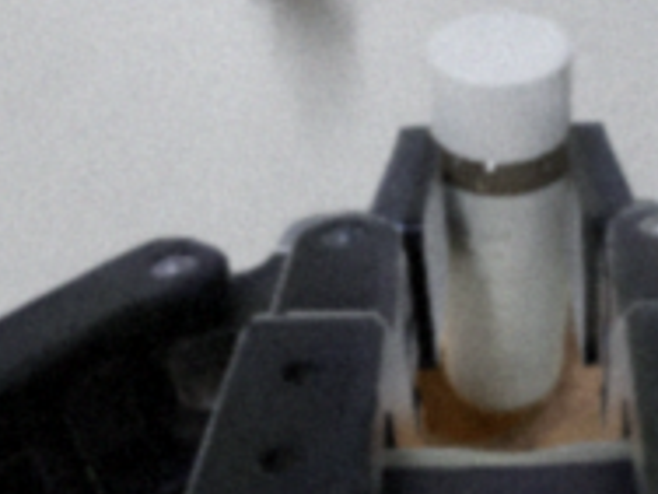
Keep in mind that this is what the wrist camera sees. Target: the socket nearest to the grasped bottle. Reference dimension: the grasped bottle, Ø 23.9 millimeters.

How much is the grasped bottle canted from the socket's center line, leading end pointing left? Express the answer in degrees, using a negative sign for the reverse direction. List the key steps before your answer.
Leading end at (503, 371)
50 mm back along its center line: (501, 190)
If it were straight, that would be at (512, 174)
The difference has a component of 11.1 px left
At about 6.01 px/mm, that's 11.1 / 6.01 = 1.8 mm
Its rear end leans asin(1.8 / 50) = 2° that way, so its leading end points right
So: -2
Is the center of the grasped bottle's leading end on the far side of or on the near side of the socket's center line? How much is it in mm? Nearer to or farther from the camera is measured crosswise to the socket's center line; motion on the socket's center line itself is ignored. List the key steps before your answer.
Leading end at (503, 371), socket at (467, 390)
Gap along the axis ≈ 2.0 mm
Pushed straight in, it lands at (503, 377)
Its miss has a component of 13.9 px to the far side
Scale that way ≈ 3.6 px/mm
Offset = 13.9 / 3.6 = 3.9 mm
So: Far side, 3.9 mm
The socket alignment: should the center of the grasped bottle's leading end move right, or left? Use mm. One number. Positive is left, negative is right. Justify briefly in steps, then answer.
Leading end at (503, 371), socket at (467, 390)
Gap along the axis ≈ 2.0 mm
Pushed straight in, it lands at (503, 377)
Its miss has a component of 35.8 px right
Scale that way ≈ 4.79 px/mm
Offset = 35.8 / 4.79 = 7.5 mm
So: 7.5
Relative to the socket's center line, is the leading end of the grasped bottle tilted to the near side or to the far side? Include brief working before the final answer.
If it were straight, the grasped bottle would be seen about 41° from end-on
It's seen about 36° from end-on
Its rear end leans 41 - 36 = 5° to the near side, so its leading end points to the far side
So: Far side
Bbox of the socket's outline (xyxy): [402, 344, 531, 441]
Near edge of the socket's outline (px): (464, 441)
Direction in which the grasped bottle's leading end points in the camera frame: [0.03, 0.81, 0.59]
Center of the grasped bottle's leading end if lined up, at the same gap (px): (467, 384)
